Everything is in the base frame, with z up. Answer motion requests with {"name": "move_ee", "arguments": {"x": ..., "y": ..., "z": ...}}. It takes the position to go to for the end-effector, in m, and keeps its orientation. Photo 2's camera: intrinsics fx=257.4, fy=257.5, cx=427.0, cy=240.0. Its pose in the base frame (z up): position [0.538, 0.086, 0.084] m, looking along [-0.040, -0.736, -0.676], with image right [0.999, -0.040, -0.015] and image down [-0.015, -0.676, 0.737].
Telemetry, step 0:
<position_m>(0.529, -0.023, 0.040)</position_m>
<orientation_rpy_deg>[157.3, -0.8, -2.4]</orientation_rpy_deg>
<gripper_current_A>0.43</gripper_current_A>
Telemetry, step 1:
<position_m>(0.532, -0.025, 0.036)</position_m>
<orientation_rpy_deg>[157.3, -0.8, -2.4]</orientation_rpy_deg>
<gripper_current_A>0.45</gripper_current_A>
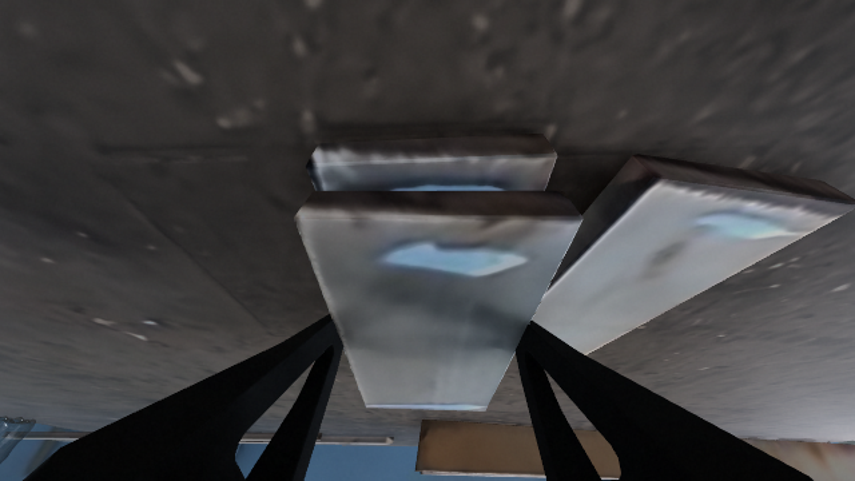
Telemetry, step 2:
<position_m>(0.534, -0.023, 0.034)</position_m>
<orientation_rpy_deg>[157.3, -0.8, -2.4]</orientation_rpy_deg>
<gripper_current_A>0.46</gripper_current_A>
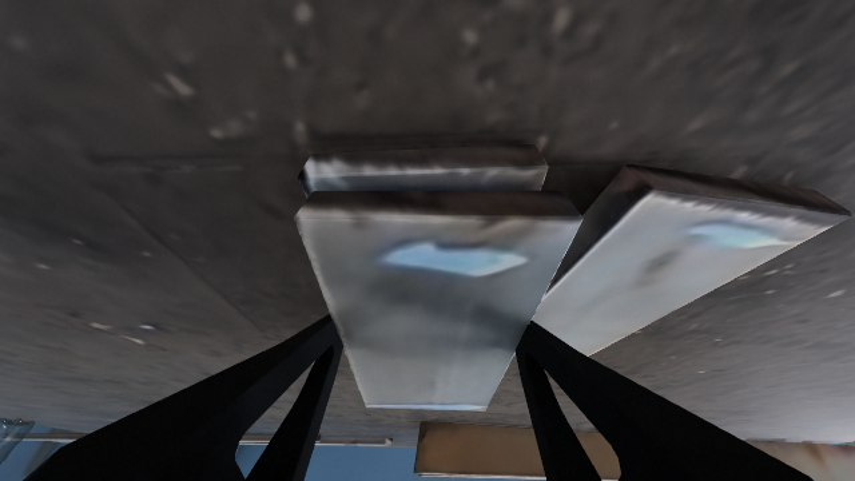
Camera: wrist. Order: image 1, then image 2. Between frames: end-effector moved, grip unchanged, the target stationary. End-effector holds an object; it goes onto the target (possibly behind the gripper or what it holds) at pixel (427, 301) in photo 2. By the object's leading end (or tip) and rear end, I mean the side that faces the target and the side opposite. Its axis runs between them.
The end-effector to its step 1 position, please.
{"name": "move_ee", "arguments": {"x": 0.532, "y": -0.025, "z": 0.036}}

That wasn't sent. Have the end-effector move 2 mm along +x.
{"name": "move_ee", "arguments": {"x": 0.536, "y": -0.023, "z": 0.034}}

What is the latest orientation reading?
[157.3, -0.8, -2.4]
